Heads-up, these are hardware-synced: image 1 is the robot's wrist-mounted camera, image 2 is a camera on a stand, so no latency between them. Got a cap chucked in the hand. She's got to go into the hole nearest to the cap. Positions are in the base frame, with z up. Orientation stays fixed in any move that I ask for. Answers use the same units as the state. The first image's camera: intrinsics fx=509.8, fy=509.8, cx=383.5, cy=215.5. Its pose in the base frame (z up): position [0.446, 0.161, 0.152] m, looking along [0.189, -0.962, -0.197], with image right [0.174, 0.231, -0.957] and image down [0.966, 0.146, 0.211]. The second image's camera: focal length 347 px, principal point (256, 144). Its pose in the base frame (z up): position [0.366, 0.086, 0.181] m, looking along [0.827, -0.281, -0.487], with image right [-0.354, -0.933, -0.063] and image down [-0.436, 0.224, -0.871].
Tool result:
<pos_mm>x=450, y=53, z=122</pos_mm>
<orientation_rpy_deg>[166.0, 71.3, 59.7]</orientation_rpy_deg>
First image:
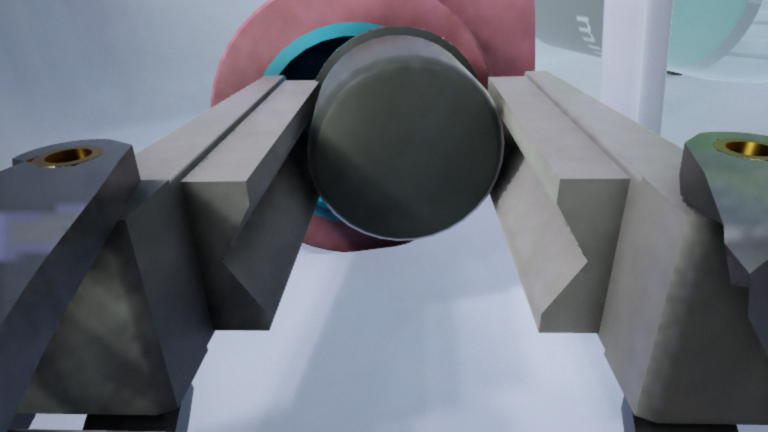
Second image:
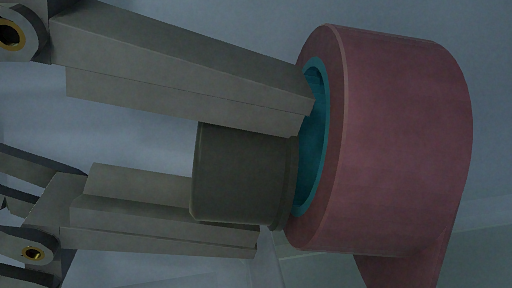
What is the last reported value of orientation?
[166.0, 71.3, 59.7]
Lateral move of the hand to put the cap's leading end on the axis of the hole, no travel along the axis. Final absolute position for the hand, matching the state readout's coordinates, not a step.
x=453, y=50, z=131
